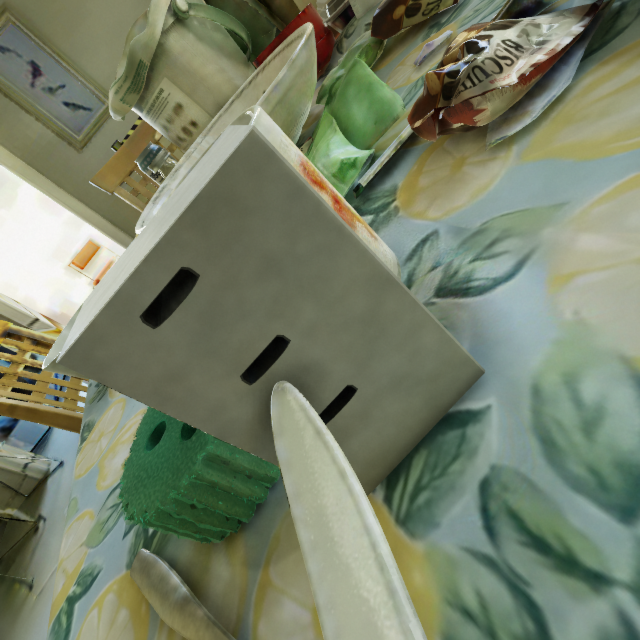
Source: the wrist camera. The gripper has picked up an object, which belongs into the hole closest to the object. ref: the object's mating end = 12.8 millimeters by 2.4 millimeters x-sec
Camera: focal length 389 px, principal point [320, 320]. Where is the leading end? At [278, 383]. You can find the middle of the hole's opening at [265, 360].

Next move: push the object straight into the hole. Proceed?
No. Twist the object 6° anticlockwise, as seen from its tail end. Move the object 0.66 cm nearer to the camera. Then push it straight in.
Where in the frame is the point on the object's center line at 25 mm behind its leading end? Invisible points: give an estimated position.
[305, 453]
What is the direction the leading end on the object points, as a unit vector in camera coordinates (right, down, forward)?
[-0.32, -0.45, 0.84]
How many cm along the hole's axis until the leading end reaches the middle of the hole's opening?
0.25 cm
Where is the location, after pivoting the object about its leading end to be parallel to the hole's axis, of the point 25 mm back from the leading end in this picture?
[307, 450]
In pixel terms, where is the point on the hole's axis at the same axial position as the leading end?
[267, 365]
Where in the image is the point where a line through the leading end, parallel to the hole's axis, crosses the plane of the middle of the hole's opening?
[275, 378]
